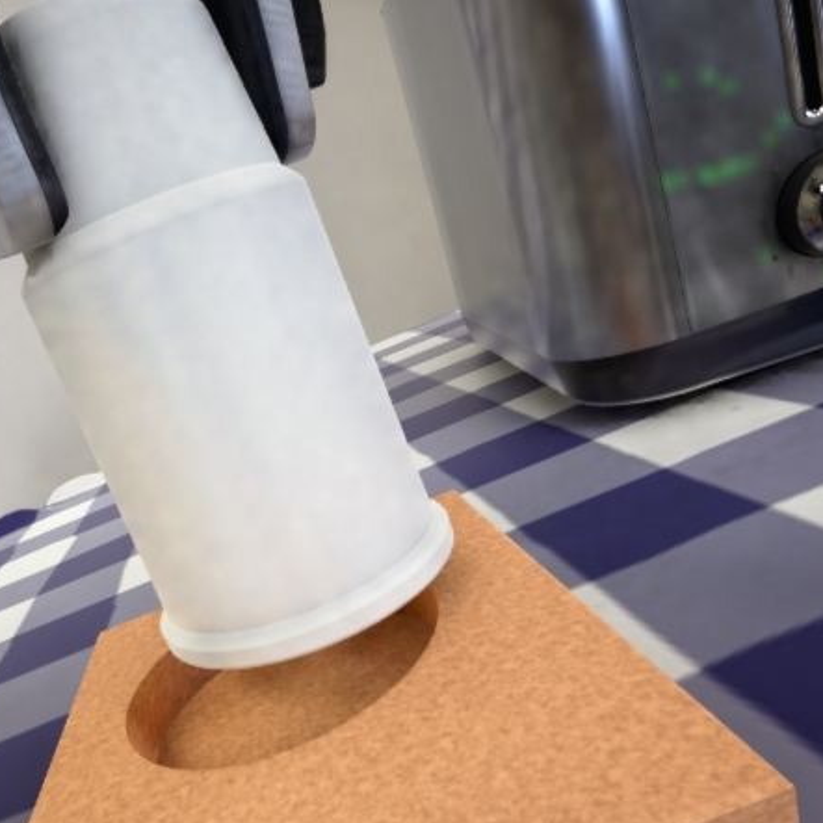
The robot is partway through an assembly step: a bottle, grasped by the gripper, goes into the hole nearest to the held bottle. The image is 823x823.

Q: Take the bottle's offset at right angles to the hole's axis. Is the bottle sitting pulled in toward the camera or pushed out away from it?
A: Pushed out away from the camera, 2.6 mm.

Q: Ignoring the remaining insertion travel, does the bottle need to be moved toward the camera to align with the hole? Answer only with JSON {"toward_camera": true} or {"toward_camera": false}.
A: {"toward_camera": true}
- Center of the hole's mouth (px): [278, 650]
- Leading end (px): [308, 581]
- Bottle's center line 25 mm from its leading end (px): [243, 425]
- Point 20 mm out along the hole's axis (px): [223, 535]
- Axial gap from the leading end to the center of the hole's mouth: 7.3 mm
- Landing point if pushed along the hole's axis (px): [325, 621]
